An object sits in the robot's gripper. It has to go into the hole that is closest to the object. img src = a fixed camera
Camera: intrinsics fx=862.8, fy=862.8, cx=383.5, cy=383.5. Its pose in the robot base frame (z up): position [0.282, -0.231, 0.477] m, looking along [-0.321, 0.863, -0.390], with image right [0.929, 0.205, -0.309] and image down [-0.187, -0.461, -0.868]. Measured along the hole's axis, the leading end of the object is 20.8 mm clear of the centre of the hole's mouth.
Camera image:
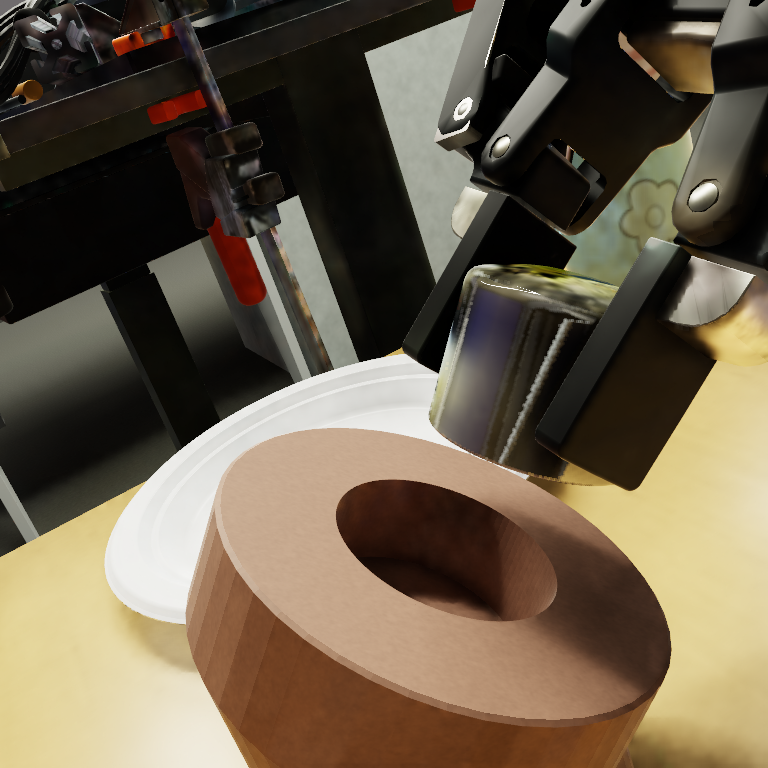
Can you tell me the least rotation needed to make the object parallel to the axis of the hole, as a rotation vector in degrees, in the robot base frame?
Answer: [5, 5, -4]

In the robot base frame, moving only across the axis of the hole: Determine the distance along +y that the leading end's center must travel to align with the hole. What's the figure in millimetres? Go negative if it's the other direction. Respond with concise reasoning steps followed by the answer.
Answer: Move right ≈ -6.7 mm, along [0.83, -0.12, -0.55]
Move to the far side ≈ -10.1 mm, along [0.01, 0.98, -0.20]
y: -6.7 × -0.12 + -10.1 × 0.98 = -9.1 mm
Final answer: -9.1

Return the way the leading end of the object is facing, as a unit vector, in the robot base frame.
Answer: [-0.47, -0.26, -0.84]

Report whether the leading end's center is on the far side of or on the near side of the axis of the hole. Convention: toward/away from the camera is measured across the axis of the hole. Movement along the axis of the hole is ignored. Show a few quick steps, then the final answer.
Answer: Leading end at [526, 443], hole at [447, 542]
Gap along the axis ≈ 20.8 mm
Pushed straight in, it lands at [489, 533]
Its miss has a component of 25.1 px to the far side
Scale that way ≈ 2.48 px/mm
Offset = 25.1 / 2.48 = 10.1 mm
Final answer: Far side

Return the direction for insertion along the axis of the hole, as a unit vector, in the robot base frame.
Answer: [-0.56, -0.16, -0.81]

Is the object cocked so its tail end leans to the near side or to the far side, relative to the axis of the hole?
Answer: Far side

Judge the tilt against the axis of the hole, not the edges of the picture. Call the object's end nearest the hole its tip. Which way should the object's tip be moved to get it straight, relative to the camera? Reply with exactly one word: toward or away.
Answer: away

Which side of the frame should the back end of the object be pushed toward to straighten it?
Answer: Right
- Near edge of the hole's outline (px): [420, 602]
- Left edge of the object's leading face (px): [429, 413]
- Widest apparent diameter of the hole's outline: 235 px
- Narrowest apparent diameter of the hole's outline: 116 px
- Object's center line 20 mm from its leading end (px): [556, 342]
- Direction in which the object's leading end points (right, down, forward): [-0.23, 0.94, 0.25]
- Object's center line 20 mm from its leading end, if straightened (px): [566, 348]
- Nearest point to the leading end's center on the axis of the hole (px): [485, 448]
